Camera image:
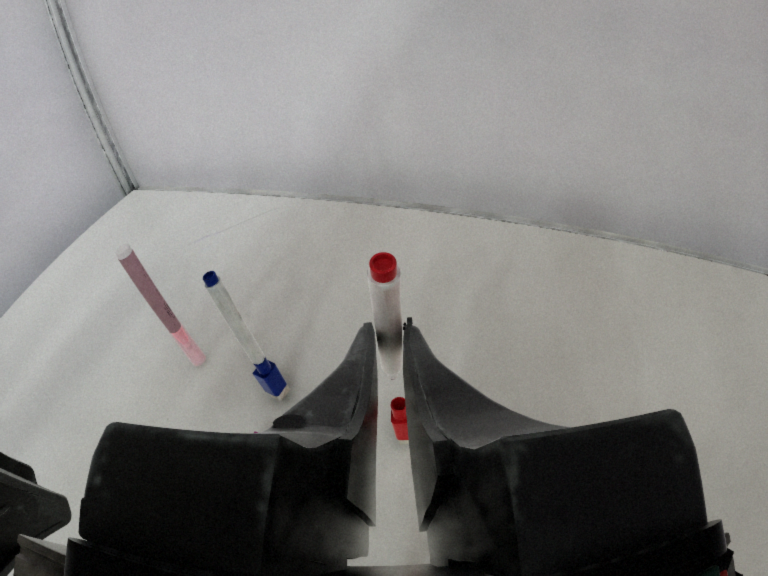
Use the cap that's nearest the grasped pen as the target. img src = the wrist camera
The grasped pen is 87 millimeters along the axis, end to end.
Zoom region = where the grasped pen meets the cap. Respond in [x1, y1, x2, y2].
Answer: [320, 300, 450, 430]
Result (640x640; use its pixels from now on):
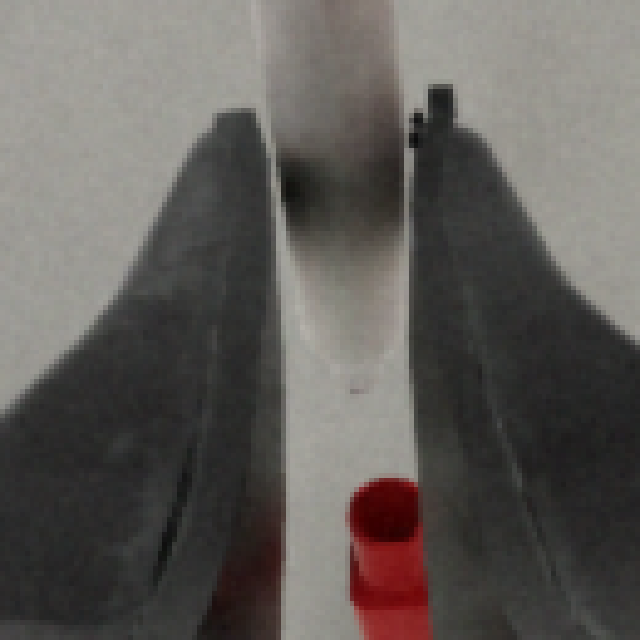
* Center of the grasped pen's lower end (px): (359, 382)
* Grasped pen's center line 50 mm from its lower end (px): (336, 129)
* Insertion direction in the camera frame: [0.14, 0.71, 0.69]
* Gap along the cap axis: 30.0 mm
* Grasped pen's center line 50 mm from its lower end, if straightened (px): (273, 18)
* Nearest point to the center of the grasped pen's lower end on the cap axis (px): (351, 360)
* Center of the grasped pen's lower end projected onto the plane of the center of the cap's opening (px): (394, 532)
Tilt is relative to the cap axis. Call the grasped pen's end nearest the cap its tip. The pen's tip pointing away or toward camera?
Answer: away
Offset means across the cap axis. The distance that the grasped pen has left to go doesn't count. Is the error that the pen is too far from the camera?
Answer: No
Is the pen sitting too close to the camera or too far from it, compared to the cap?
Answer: Too close
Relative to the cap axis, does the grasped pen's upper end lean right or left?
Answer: Right
